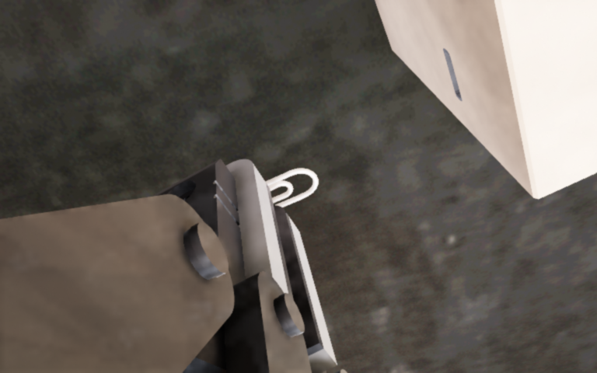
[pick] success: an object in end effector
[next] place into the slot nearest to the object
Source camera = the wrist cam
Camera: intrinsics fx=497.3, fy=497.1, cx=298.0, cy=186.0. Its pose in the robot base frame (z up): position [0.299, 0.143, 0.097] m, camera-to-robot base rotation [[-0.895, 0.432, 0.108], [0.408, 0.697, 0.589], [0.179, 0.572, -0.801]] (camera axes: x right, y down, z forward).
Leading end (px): (316, 175)
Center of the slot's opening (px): (452, 75)
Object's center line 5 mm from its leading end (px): (294, 185)
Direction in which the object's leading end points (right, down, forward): [0.90, -0.40, -0.16]
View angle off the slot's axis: 75.6 deg
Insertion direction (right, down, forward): [0.90, -0.43, -0.11]
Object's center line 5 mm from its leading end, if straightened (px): (294, 186)
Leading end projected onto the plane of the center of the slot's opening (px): (466, 103)
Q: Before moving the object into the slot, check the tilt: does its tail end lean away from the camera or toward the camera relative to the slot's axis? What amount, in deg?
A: Away, 3.1 deg
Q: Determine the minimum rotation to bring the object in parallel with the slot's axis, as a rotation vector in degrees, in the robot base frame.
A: [0, -4, 0]
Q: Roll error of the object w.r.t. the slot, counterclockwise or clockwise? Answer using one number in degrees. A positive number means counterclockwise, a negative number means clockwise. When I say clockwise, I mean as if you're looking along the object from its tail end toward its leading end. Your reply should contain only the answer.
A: -9.5
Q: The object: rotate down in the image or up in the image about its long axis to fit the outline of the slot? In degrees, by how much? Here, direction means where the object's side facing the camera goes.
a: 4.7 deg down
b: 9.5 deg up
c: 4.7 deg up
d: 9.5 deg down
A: b
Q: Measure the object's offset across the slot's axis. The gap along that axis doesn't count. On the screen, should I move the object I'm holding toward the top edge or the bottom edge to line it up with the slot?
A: top
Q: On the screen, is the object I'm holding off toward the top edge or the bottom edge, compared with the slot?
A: bottom
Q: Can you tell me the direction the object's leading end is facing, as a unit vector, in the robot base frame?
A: [-1.00, -0.01, 0.06]
